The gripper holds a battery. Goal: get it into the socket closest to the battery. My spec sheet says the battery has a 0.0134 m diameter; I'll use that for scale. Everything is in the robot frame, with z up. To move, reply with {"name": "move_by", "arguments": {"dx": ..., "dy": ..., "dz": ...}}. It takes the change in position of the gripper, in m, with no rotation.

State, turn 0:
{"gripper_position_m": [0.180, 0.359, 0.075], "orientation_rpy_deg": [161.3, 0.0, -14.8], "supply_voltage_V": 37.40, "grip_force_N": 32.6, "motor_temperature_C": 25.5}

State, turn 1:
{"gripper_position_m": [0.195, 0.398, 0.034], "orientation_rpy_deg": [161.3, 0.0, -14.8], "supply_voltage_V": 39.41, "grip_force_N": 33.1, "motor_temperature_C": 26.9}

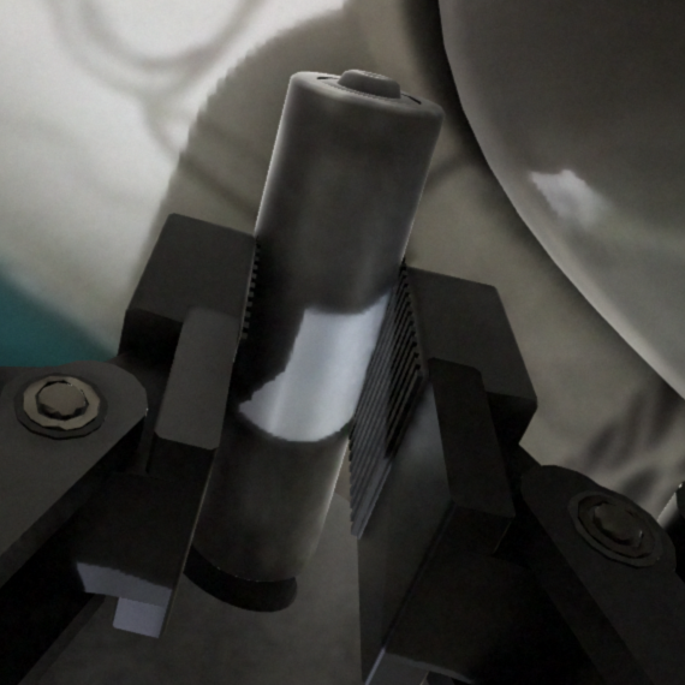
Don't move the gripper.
{"name": "move_by", "arguments": {"dx": 0.000, "dy": 0.000, "dz": 0.000}}
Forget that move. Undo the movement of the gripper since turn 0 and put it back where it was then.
{"name": "move_by", "arguments": {"dx": -0.015, "dy": -0.039, "dz": 0.041}}
